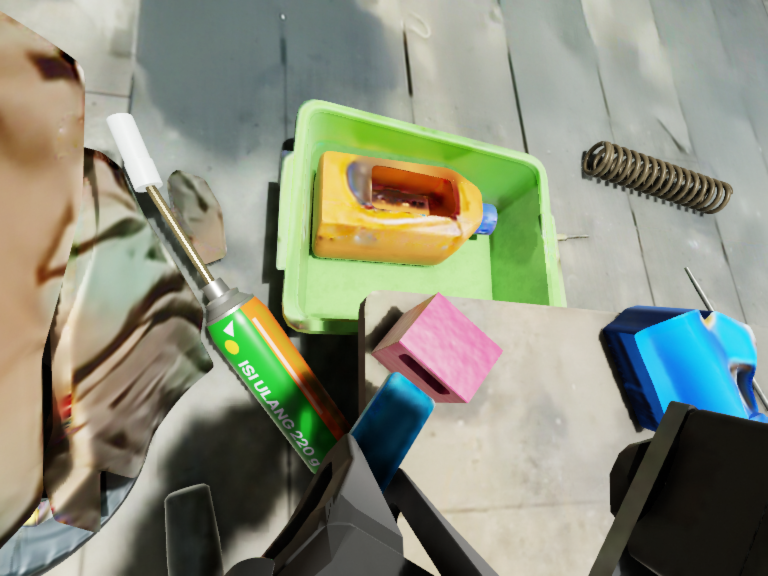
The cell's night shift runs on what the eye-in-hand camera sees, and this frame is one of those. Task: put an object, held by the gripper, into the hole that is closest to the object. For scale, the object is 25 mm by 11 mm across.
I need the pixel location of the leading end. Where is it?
(413,386)

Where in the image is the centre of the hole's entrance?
(423,374)

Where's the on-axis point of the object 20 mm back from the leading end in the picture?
(390,423)

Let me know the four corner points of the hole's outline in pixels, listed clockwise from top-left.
(396,356), (406,352), (452,394), (439,394)

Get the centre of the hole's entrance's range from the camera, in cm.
21.0 cm

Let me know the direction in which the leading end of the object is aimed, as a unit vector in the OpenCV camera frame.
[0.56, -0.73, 0.40]

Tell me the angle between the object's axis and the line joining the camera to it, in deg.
75.4°

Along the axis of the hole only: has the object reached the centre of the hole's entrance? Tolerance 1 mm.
No

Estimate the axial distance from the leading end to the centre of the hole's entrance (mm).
11.3 mm

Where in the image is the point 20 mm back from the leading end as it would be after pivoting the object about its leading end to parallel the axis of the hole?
(387,421)

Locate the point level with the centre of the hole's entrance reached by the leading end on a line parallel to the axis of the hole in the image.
(427,367)

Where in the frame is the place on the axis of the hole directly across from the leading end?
(410,392)

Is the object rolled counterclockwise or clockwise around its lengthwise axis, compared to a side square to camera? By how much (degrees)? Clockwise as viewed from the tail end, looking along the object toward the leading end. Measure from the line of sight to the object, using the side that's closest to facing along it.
Clockwise, 15.9°

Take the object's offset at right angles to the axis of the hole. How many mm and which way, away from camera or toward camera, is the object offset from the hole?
14.1 mm toward the camera.

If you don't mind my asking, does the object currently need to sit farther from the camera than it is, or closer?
farther

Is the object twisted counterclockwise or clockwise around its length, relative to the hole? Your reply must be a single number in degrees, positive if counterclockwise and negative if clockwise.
-0.5

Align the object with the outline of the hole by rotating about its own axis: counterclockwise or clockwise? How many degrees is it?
Counterclockwise, 0.5°

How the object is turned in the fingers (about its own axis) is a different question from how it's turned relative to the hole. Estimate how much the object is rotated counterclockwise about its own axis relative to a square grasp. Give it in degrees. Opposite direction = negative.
7.6

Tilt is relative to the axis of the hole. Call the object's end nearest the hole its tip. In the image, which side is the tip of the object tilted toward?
Left

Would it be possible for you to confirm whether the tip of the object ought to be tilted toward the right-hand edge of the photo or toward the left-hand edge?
It ought to be tilted toward the right-hand edge.

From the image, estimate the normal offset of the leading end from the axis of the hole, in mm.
14.1 mm

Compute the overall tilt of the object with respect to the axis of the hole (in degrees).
4.1°
